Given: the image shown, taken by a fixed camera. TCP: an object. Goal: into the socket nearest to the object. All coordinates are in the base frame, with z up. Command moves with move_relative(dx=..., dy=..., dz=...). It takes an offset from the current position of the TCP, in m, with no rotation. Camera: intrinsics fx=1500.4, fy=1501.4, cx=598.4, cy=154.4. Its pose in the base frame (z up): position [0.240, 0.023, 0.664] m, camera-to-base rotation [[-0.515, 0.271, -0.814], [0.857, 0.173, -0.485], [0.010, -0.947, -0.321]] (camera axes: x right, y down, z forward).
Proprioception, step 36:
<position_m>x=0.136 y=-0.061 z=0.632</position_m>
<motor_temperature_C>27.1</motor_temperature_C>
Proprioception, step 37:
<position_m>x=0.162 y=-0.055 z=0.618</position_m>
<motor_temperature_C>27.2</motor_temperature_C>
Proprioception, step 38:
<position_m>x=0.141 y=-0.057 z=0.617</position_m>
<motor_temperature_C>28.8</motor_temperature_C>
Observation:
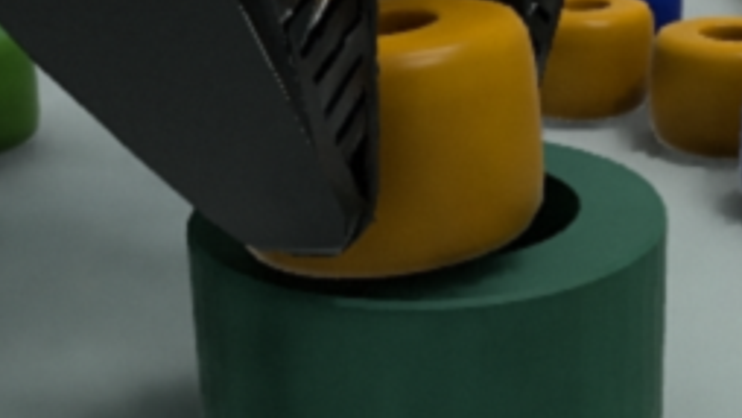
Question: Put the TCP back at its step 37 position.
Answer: move_relative(dx=0.021, dy=0.002, dz=0.001)
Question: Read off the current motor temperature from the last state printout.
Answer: 28.8 C
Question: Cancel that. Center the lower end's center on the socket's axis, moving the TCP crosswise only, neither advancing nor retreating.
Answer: move_relative(dx=-0.009, dy=-0.003, dz=0.000)
